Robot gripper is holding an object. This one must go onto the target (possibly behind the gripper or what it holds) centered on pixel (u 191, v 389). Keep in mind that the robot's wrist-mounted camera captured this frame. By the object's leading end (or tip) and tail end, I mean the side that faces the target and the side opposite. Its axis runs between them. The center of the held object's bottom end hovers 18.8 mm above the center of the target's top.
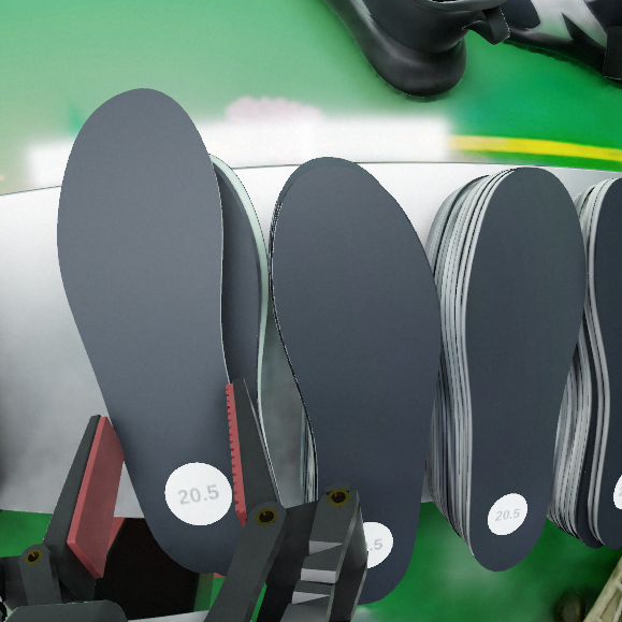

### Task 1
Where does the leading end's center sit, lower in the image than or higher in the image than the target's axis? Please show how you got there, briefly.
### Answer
Leading end at (151, 332), target at (191, 389)
Gap along the axis ≈ 18.8 mm
Pushed straight on, it lands at (158, 326)
Its miss has a component of 62.2 px up in the image
Scale that way ≈ 2.07 px/mm
Offset = 62.2 / 2.07 = 30.0 mm
Final answer: higher

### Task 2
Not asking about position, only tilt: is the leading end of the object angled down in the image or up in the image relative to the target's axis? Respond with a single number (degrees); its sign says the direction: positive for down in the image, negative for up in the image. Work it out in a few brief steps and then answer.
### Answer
Leading end at (151, 332)
10 mm back along its center line: (145, 333)
If it were straight, that would be at (146, 336)
The difference has a component of 3.0 px up in the image
At about 2.39 px/mm, that's 3.0 / 2.39 = 1.3 mm
Its tail end leans asin(1.3 / 10) = 7° that way, so its leading end points down in the image
Final answer: 7

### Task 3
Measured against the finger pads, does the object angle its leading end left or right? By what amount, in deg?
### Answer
0°

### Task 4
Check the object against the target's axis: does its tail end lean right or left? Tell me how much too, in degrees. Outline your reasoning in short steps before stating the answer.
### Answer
Leading end at (151, 332)
10 mm back along its center line: (145, 333)
If it were straight, that would be at (146, 336)
The difference has a component of 0.9 px left
At about 2.36 px/mm, that's 0.9 / 2.36 = 0.4 mm
Its tail end leans asin(0.4 / 10) = 2° that way, so its leading end points right
Final answer: left, 2°

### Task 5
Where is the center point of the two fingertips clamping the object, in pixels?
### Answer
(172, 418)

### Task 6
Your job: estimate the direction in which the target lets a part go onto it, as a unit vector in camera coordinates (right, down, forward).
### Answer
[0.09, -0.11, 0.99]

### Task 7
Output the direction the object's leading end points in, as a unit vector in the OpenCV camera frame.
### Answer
[0.12, 0.02, 0.99]
